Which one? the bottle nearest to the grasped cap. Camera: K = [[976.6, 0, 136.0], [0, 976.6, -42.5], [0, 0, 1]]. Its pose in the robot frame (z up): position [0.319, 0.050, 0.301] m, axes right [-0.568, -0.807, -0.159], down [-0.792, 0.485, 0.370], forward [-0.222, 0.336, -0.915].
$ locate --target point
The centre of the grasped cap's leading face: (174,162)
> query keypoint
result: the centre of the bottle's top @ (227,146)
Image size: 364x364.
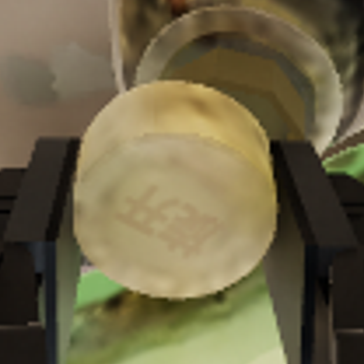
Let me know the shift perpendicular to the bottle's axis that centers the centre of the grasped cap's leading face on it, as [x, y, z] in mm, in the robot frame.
[-4.5, -6.5, 0.0]

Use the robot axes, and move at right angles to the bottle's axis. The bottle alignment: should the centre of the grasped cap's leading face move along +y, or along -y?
-y

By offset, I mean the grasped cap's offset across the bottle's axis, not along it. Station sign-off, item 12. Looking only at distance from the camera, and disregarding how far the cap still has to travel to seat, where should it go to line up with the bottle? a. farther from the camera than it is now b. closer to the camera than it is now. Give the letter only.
b

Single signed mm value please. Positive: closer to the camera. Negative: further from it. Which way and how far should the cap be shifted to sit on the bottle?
1.1

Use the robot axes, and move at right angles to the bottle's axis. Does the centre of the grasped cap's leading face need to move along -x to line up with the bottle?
Yes

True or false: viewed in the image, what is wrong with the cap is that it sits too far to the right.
False

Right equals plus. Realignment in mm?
7.8 mm

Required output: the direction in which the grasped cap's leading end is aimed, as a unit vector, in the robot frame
[0.08, 0.15, -0.99]

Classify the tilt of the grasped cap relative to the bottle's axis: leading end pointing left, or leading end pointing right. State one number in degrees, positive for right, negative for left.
-9

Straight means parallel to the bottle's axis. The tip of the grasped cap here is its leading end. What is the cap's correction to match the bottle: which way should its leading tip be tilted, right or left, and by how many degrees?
Right, 9 degrees
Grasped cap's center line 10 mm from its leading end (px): (177,199)
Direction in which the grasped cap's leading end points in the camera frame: [-0.01, -0.36, 0.93]
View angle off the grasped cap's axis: 33°
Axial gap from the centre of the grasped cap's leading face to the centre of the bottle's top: 5.7 mm
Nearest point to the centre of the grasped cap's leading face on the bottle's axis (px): (224,166)
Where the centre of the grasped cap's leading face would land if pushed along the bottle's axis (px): (178,142)
